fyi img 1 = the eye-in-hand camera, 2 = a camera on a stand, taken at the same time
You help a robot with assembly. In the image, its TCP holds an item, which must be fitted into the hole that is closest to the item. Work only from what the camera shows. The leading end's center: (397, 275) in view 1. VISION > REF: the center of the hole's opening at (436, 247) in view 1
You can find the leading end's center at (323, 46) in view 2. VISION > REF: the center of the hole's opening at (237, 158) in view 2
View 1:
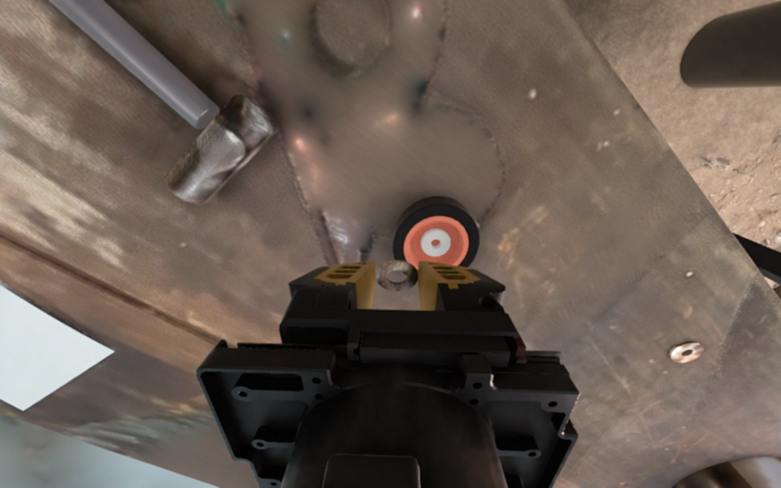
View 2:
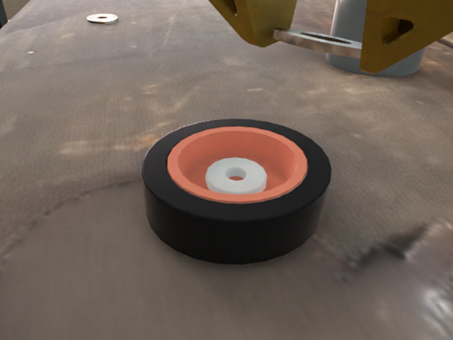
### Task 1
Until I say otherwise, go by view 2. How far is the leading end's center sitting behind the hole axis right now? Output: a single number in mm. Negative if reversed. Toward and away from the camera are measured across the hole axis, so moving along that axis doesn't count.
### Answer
-22.7

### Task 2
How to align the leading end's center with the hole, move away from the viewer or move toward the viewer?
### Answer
away

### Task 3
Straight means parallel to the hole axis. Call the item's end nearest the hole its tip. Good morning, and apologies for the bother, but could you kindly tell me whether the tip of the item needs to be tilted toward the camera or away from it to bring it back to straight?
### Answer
Away

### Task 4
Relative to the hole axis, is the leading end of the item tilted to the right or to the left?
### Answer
left
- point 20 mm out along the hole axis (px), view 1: (439, 261)
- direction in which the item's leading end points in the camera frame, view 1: [0.03, -0.65, 0.76]
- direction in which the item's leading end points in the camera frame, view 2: [-0.17, 0.89, 0.42]
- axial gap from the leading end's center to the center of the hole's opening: 50.5 mm
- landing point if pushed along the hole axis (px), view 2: (295, 203)
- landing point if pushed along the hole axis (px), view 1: (397, 237)
